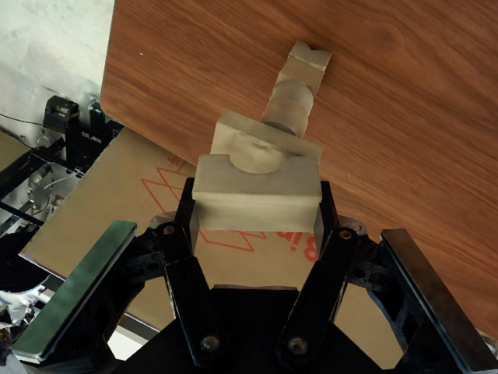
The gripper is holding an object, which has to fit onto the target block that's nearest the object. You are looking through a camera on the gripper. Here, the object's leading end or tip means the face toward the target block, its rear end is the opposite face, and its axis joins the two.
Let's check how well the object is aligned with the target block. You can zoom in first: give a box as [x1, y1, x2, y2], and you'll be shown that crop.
[150, 40, 370, 260]
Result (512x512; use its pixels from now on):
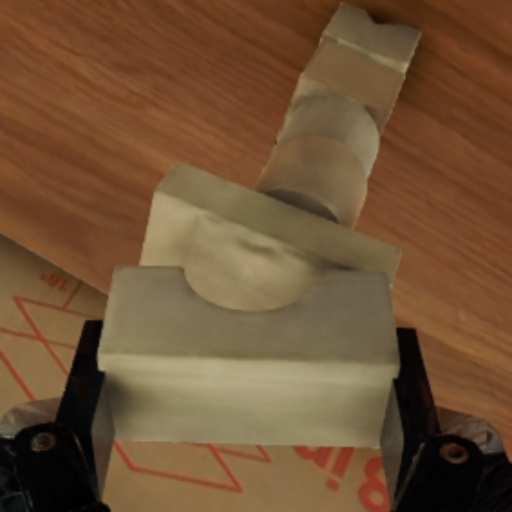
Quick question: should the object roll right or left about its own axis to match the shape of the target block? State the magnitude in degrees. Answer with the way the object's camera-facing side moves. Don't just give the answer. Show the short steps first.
Across its leading end, its midline runs from (120, 308) to (381, 314)
Matched to the target block, that would run from (120, 286) to (374, 335)
So it's rolled about 13° left
So: 13° right
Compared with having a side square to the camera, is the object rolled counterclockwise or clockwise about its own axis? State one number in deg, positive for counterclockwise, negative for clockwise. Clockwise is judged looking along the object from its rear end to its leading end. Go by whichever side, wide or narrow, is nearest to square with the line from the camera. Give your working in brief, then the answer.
Across its leading end, its midline runs from (120, 308) to (381, 314)
Square to the camera, that would run from (120, 307) to (380, 315)
So it's rolled about 0°
So: 0
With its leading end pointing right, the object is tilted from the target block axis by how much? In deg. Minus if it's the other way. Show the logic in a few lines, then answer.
Leading end at (250, 311)
20 mm back along its center line: (248, 375)
If it were straight, that would be at (223, 367)
The difference has a component of 25.9 px right
At about 4.58 px/mm, that's 25.9 / 4.58 = 5.7 mm
Its rear end leans asin(5.7 / 20) = 17° that way, so its leading end points left
So: -17
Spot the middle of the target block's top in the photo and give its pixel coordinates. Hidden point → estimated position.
(257, 281)
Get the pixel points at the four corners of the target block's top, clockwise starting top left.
(153, 188), (394, 284), (353, 367), (134, 278)
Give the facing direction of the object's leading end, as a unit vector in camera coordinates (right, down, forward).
[0.04, -0.73, 0.69]
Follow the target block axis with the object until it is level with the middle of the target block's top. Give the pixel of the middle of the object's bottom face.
(263, 283)
